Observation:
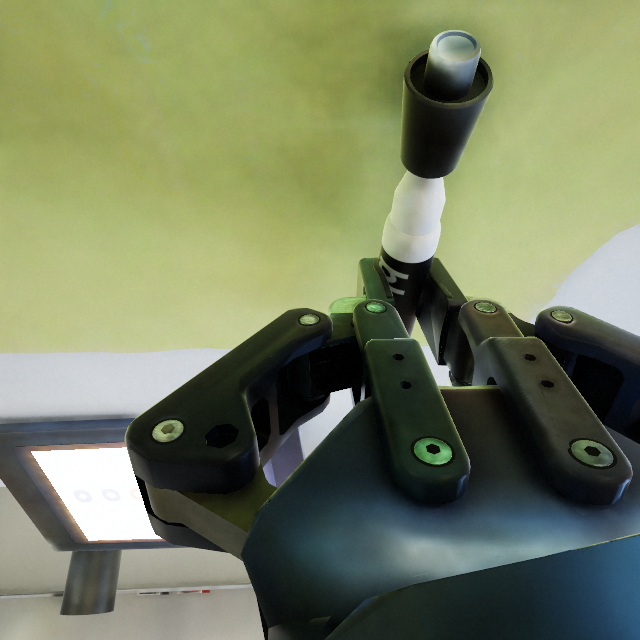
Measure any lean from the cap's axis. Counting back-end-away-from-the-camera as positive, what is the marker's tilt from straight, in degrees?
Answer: -11 degrees
